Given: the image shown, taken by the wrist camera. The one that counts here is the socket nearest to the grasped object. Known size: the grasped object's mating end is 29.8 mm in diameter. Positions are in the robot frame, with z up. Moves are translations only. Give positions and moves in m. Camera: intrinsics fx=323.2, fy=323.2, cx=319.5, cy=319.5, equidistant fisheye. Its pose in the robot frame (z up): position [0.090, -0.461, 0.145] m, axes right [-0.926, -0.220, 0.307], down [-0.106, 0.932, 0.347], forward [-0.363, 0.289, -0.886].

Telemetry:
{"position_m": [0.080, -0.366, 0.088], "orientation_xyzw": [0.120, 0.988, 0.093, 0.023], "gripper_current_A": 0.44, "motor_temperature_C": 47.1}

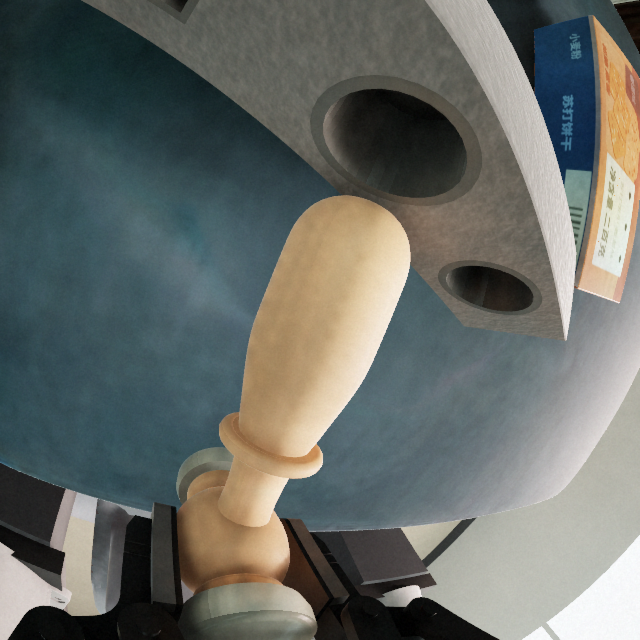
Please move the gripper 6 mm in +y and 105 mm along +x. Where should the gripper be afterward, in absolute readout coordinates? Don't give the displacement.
[0.185, -0.360, 0.088]
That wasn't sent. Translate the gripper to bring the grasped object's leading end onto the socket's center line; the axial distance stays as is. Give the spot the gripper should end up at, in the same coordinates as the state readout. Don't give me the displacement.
[0.086, -0.375, 0.104]
